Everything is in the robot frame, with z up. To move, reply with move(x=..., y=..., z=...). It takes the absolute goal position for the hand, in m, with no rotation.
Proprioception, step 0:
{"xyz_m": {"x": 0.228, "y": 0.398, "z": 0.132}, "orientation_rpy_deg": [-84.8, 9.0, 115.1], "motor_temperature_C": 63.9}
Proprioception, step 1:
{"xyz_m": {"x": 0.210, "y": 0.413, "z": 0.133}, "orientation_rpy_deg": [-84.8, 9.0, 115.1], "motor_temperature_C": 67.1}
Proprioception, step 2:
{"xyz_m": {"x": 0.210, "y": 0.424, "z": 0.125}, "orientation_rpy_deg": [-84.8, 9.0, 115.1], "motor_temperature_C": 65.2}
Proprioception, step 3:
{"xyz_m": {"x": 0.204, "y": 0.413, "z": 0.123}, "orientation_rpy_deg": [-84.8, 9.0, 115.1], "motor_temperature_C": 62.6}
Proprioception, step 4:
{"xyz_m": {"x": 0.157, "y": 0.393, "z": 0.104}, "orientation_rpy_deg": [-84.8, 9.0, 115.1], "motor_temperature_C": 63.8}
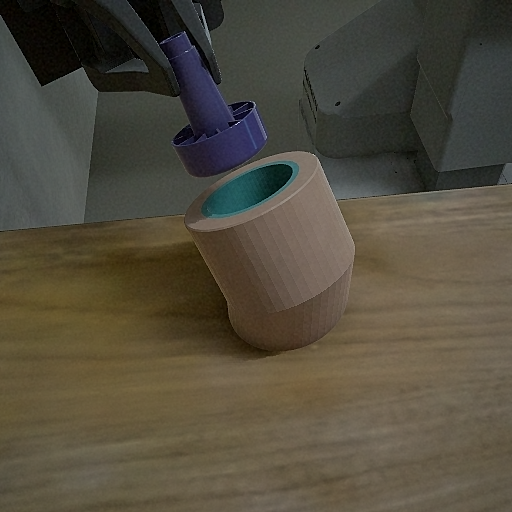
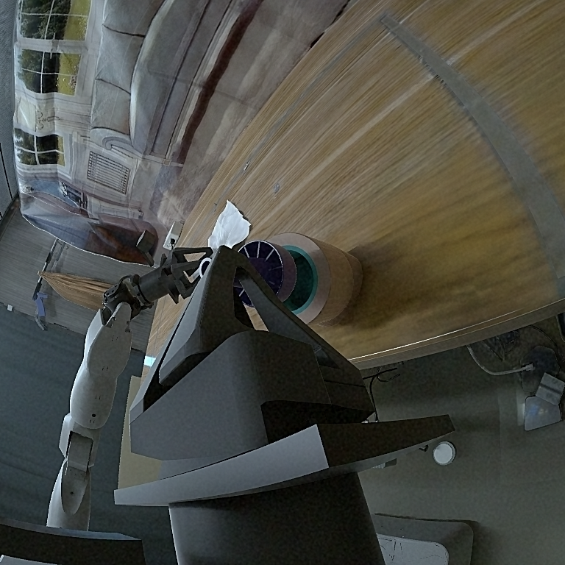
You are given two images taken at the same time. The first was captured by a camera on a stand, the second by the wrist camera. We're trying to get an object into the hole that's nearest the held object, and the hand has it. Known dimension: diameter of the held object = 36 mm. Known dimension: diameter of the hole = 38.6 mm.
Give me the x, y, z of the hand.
{"x": 0.157, "y": 0.393, "z": 0.104}
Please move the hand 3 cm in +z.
move(x=0.157, y=0.393, z=0.134)
